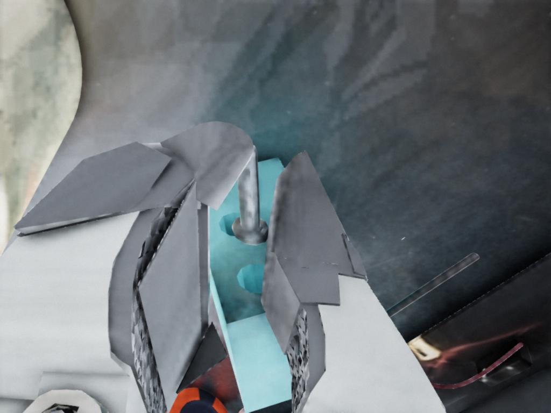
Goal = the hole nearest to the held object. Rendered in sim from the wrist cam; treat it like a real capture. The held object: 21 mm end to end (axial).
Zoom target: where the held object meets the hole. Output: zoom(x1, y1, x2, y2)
zoom(120, 150, 330, 360)
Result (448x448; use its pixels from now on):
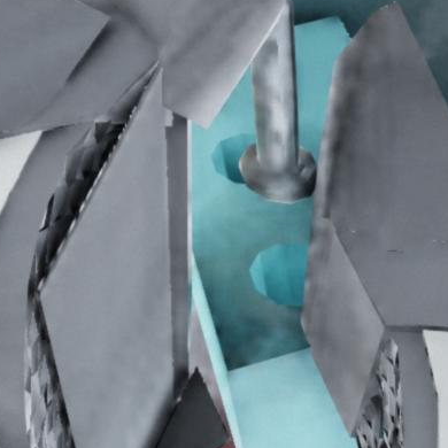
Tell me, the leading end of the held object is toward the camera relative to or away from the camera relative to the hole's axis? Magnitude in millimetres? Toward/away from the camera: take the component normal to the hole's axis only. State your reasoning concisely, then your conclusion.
Leading end at x=279, y=177, hole at x=293, y=274
Gap along the axis ≈ 13.6 mm
Pushed straight in, it lands at x=294, y=274
Its miss has a component of 0.5 px toward the camera
Scale that way ≈ 7.24 px/mm
Offset = 0.5 / 7.24 = 0.1 mm
Answer: Toward, 0.1 mm
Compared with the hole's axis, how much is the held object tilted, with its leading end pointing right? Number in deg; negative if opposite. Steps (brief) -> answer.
Leading end at x=279, y=177
10 mm back along its center line: x=274, y=96
If it were straight, that would be at x=267, y=95
The difference has a component of 7.1 px right
At about 11.21 px/mm, that's 7.1 / 11.21 = 0.6 mm
Its back end leans asin(0.6 / 10) = 3° that way, so its leading end points left
Answer: -3
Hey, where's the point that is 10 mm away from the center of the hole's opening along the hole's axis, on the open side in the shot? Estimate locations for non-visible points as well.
x=283, y=204
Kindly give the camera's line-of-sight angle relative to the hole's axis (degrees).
43°
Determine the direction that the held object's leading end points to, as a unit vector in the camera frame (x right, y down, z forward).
[0.01, 0.75, 0.66]
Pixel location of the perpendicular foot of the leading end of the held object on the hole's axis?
x=279, y=176
